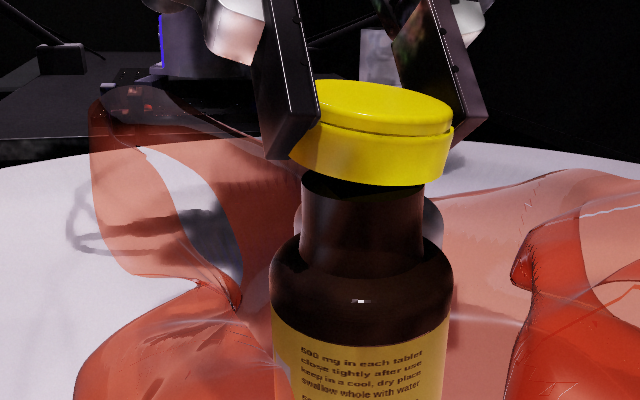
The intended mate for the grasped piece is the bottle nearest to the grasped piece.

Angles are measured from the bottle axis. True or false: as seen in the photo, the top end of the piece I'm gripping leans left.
False
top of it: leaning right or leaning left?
right
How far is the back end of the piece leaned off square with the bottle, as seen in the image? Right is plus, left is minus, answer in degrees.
7°
